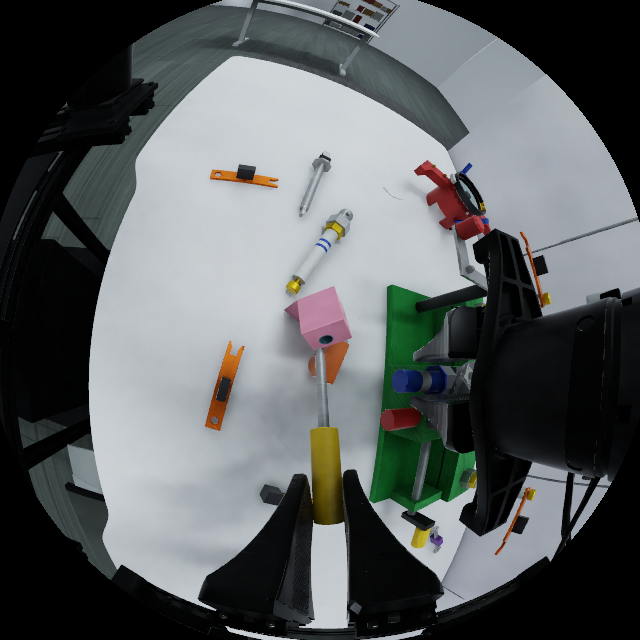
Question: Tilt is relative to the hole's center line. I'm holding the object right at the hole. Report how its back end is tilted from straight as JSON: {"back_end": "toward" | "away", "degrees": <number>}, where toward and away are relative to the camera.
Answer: {"back_end": "away", "degrees": 3}
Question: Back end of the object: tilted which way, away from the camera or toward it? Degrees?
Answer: Away from the camera, 3°
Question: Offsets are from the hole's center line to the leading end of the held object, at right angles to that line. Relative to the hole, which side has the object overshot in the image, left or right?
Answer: Left
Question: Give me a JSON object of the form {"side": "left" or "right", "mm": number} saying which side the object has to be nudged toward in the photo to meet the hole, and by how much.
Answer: {"side": "right", "mm": 5.2}
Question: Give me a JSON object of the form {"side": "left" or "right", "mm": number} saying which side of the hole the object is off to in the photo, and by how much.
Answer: {"side": "left", "mm": 5.2}
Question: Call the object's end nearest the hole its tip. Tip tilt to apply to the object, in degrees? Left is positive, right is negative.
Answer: +6°
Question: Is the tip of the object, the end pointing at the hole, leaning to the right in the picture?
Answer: Yes
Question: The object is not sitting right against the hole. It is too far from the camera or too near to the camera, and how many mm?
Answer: Too near to the camera, by 5.4 mm.
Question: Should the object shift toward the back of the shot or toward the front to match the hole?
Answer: Toward the back
